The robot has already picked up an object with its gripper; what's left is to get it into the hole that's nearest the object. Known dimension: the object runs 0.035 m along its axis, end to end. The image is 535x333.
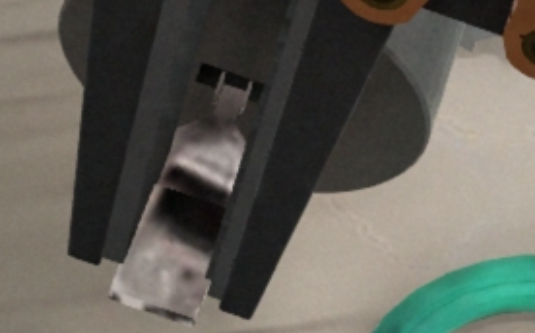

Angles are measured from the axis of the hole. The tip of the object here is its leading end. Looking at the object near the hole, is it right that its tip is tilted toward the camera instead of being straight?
Yes

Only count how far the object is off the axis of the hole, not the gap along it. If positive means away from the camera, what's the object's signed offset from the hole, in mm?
-3.9 mm

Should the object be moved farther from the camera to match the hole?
Yes

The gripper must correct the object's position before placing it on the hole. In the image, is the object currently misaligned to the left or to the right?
To the left

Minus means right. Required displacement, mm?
-0.9 mm
